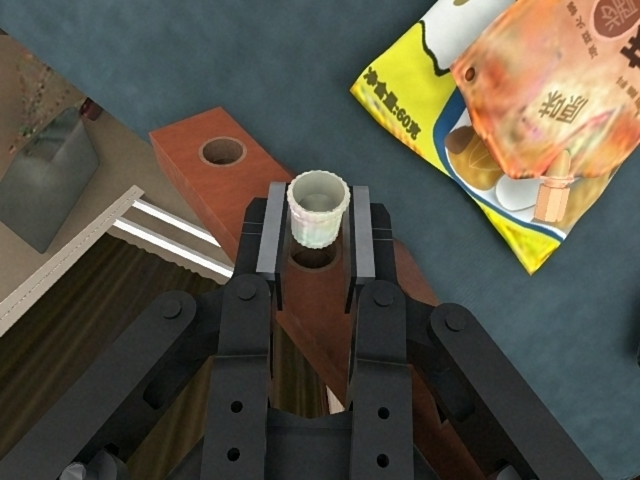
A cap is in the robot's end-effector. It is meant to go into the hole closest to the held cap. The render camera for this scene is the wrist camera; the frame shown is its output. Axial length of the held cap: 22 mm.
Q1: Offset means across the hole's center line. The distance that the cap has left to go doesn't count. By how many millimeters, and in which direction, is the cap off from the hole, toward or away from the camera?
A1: 1.7 mm toward the camera
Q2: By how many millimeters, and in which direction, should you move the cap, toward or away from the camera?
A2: 1.7 mm away from the camera
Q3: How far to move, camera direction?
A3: 1.7 mm away from the camera.
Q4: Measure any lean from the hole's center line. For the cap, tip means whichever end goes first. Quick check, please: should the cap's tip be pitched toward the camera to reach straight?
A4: Yes
